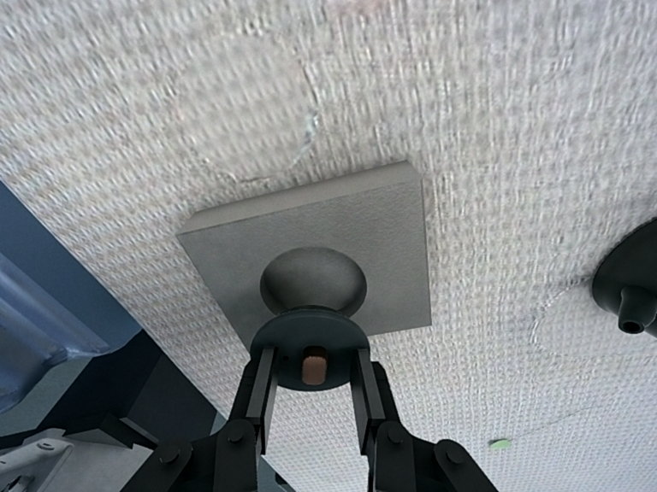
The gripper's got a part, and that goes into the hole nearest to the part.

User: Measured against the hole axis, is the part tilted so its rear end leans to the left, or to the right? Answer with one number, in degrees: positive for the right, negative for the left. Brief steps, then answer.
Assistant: Leading end at (311, 337)
10 mm back along its center line: (310, 353)
If it were straight, that would be at (310, 353)
The difference has a component of 0.3 px to the right
At about 1.96 px/mm, that's 0.3 / 1.96 = 0.2 mm
Its rear end leans asin(0.2 / 10) = 1° that way, so its leading end points to the left
=> +1

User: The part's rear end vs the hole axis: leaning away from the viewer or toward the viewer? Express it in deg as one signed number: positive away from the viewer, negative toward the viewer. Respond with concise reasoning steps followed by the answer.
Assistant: If it were straight, the part would be seen about 51° from end-on
It's seen about 50° from end-on
Its rear end leans 51 - 50 = 1° toward the viewer, so its leading end points away from the viewer
=> -1

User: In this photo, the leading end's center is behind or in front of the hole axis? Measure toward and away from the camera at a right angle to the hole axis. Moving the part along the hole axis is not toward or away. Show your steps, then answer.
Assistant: Leading end at (311, 337), hole at (313, 291)
Gap along the axis ≈ 24.0 mm
Pushed straight in, it lands at (312, 306)
Its miss has a component of 15.0 px away from the viewer
Scale that way ≈ 1.23 px/mm
Offset = 15.0 / 1.23 = 12.2 mm
=> Behind
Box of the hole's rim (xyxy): [260, 246, 366, 327]
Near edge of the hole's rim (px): (315, 246)
